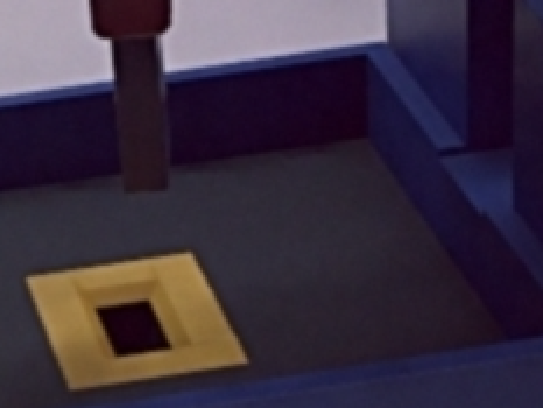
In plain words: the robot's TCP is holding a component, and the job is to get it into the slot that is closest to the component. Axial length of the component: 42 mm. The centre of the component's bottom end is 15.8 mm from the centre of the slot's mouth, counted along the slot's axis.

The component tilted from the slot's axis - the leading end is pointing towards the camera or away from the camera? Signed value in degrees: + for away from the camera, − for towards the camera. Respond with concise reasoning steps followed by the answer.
If it were straight, the component would be seen about 66° from end-on
It's seen about 67° from end-on
Its back end leans 67 - 66 = 1° away from the camera, so its leading end points towards the camera
Final answer: -1
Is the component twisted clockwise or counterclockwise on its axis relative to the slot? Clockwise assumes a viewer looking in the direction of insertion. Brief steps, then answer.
Across its leading end, its midline runs from [125, 171] to [169, 168]
Matched to the slot, that would run from [125, 173] to [169, 166]
So it's rolled about 13° clockwise
Final answer: Clockwise
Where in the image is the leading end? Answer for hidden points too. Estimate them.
[147, 169]
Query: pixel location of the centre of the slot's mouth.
[133, 318]
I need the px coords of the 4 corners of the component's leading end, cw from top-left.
[126, 148], [170, 145], [169, 192], [123, 195]
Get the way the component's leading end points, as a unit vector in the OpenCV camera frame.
[0.11, 0.85, 0.51]
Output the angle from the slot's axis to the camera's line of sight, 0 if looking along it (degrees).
63 degrees
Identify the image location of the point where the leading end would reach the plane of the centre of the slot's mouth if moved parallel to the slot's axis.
[156, 314]
